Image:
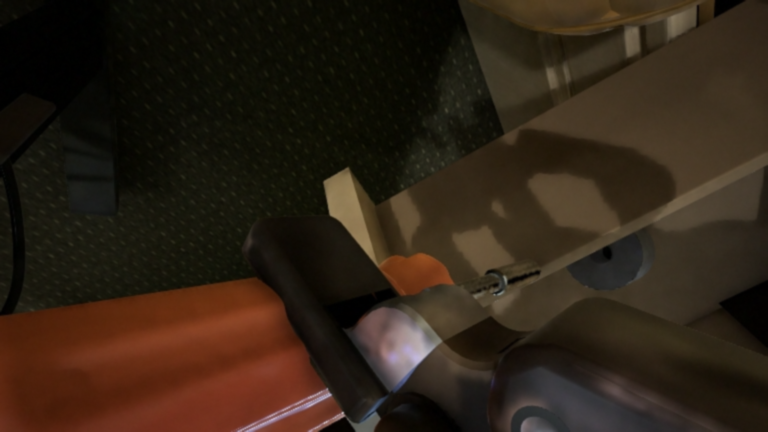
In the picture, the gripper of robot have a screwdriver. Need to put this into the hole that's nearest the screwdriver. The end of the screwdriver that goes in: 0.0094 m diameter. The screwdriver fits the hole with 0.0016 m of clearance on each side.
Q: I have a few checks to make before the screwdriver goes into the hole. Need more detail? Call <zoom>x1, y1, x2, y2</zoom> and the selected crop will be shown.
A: <zoom>460, 180, 630, 350</zoom>
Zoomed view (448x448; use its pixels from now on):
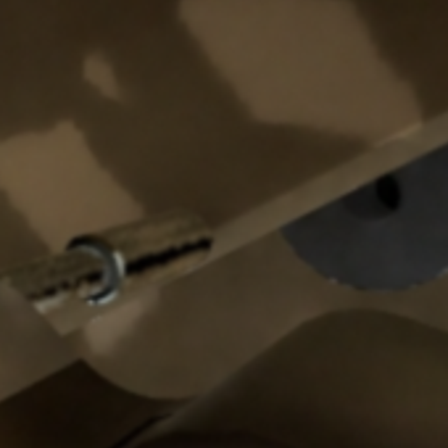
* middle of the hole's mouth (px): [369, 193]
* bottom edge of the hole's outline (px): [369, 221]
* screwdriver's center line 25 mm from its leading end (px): [149, 249]
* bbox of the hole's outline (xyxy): [340, 166, 399, 221]
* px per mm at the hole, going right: 4.7
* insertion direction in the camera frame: [0.65, 0.01, 0.76]
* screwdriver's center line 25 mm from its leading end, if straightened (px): [145, 243]
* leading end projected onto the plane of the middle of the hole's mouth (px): [363, 196]

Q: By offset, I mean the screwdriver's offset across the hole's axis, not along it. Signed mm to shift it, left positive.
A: -1.3 mm

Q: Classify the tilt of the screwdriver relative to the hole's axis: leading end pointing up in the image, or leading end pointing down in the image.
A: up

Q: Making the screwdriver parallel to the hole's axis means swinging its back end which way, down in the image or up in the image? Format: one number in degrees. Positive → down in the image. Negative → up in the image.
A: -2

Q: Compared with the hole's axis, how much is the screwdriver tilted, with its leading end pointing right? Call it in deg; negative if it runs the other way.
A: -1
